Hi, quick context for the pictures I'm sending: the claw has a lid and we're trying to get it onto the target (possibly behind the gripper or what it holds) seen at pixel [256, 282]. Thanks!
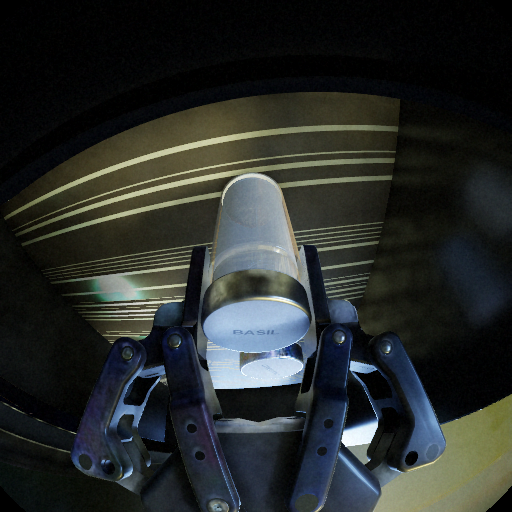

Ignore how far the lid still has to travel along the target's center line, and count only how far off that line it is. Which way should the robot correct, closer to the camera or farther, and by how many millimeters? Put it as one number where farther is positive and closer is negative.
-2.1 mm

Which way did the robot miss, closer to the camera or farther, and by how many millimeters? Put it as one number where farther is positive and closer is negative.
+2.1 mm

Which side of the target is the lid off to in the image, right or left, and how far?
Left, 0.7 mm

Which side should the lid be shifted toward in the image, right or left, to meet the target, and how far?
Right, 0.7 mm

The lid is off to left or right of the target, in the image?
Left
